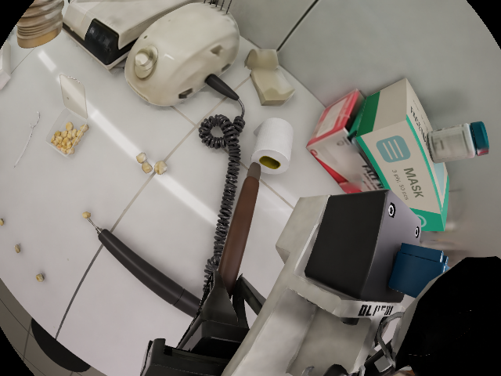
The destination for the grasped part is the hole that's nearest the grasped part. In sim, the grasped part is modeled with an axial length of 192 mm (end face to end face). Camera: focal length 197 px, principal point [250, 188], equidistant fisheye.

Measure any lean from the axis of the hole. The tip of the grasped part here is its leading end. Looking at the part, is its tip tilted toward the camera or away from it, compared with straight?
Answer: away
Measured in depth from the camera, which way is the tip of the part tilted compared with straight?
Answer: Away from the camera
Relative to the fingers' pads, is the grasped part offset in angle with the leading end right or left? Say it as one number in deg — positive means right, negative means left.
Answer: 0
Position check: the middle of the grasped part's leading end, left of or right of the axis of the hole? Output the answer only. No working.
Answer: Left
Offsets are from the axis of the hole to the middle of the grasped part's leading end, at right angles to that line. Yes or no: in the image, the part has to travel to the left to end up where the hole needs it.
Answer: No
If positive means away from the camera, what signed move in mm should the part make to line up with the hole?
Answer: -5 mm
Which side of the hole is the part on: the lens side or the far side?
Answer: the far side
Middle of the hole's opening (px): [269, 162]
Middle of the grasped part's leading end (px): [256, 163]
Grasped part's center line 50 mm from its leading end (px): [246, 201]
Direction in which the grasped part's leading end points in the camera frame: [0.22, -0.82, 0.52]
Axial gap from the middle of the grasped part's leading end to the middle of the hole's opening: 1 mm
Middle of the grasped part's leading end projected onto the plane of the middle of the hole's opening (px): [257, 162]
